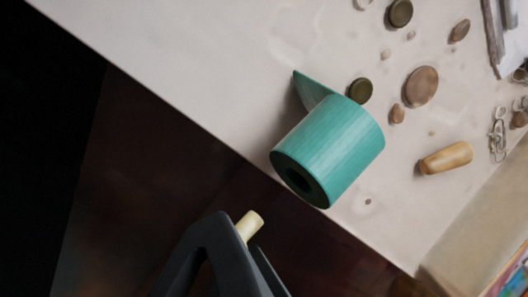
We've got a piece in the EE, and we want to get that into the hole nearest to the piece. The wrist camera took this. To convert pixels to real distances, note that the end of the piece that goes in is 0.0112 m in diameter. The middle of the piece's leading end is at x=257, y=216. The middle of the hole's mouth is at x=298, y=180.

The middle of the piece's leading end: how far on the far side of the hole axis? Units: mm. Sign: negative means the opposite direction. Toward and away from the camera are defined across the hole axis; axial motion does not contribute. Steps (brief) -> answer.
Leading end at x=257, y=216, hole at x=298, y=180
Gap along the axis ≈ 17.9 mm
Pushed straight in, it lands at x=292, y=180
Its miss has a component of 3.5 px farther from the camera
Scale that way ≈ 0.89 px/mm
Offset = 3.5 / 0.89 = 3.9 mm
Final answer: +3.9
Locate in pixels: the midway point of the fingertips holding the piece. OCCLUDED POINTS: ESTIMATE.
x=224, y=236
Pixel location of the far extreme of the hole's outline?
x=294, y=184
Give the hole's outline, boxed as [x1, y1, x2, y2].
[285, 167, 312, 193]
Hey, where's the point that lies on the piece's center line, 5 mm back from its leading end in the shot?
x=247, y=226
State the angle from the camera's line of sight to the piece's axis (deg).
77°
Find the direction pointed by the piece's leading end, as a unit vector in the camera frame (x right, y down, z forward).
[0.68, -0.66, 0.33]
